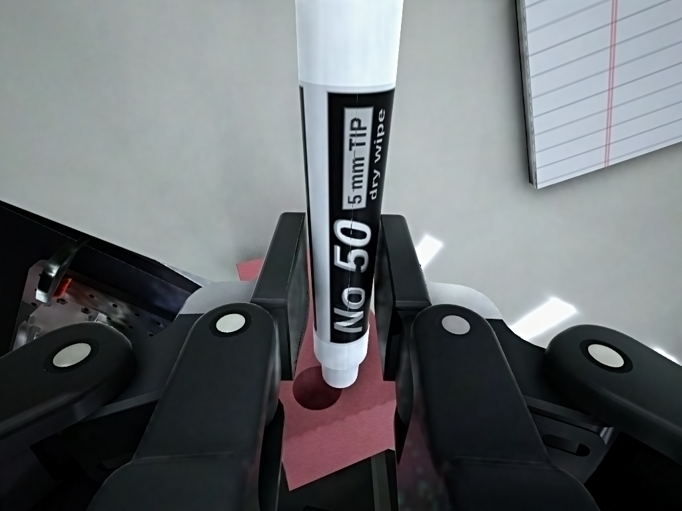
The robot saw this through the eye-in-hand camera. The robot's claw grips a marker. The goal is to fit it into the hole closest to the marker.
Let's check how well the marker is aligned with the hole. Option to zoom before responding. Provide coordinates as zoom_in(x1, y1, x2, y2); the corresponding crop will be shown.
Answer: zoom_in(230, 160, 500, 430)
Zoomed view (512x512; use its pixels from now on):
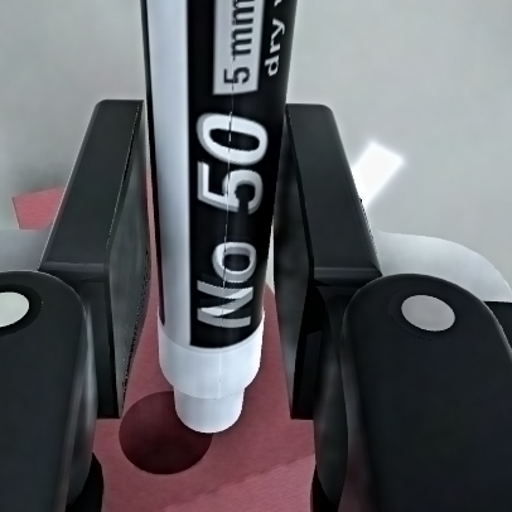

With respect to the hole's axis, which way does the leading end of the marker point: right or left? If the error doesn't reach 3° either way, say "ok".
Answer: ok

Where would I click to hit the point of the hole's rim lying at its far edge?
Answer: (166, 391)

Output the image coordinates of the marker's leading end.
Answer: (208, 403)

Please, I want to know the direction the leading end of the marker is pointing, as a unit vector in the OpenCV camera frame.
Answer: [-0.02, 0.82, 0.57]

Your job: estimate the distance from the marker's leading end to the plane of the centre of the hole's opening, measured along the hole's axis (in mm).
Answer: 11.5 mm

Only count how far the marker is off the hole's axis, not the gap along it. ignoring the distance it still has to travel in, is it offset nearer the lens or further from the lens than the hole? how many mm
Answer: nearer the lens, 2.7 mm

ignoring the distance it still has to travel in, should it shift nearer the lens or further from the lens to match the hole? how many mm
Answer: further from the lens, 2.7 mm

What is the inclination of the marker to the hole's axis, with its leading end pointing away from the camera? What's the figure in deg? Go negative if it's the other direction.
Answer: 0

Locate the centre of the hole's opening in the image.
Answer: (166, 430)

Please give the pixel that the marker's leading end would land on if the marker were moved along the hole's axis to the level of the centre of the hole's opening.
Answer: (208, 441)

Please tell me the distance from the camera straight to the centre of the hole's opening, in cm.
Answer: 13.3 cm

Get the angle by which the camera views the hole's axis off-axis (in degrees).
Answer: 34°

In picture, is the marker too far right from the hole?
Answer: Yes

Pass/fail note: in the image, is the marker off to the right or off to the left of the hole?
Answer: Off to the right

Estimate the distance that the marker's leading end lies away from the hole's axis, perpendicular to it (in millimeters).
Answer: 8.4 mm
